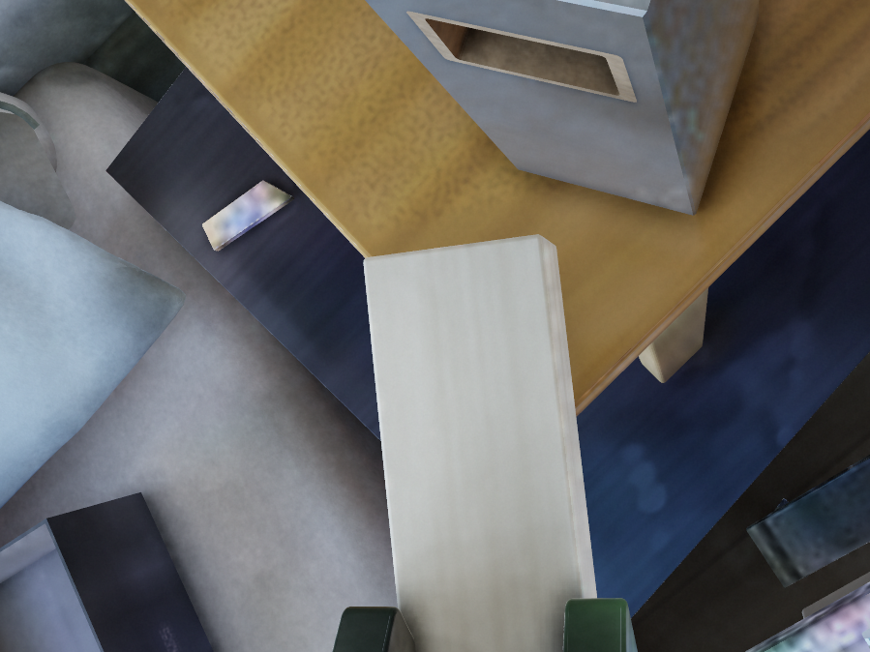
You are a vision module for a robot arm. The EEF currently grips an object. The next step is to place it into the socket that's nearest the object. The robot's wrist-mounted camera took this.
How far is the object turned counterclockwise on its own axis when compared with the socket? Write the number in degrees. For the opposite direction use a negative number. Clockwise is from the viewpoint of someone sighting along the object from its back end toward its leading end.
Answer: -4
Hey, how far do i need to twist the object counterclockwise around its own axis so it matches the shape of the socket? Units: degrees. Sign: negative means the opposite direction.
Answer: 4
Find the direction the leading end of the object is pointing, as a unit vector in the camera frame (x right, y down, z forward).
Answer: [-0.11, -0.99, 0.08]
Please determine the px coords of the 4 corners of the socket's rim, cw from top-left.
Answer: (423, 17), (605, 56), (620, 96), (456, 59)
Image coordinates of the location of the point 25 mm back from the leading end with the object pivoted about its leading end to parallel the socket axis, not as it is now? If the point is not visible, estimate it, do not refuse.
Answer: (405, 422)
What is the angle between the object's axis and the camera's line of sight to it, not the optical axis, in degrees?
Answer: 84
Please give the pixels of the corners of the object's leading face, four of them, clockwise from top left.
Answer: (361, 257), (541, 233), (556, 243), (393, 265)
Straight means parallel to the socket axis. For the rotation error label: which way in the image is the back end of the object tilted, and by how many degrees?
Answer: Right, 24°
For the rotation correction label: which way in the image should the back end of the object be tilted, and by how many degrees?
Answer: Left, 24°
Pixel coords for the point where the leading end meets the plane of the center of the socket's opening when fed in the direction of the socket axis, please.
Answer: (523, 62)
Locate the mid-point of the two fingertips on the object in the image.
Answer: (497, 645)
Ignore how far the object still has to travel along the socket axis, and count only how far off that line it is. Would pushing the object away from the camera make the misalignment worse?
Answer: Yes
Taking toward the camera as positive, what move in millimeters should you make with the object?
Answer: 2.4 mm
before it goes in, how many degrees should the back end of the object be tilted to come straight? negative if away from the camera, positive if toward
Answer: -3°
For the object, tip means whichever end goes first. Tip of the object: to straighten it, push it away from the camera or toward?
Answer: Toward
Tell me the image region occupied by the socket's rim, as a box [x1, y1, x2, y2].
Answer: [423, 17, 620, 96]
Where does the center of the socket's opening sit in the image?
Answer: (524, 58)
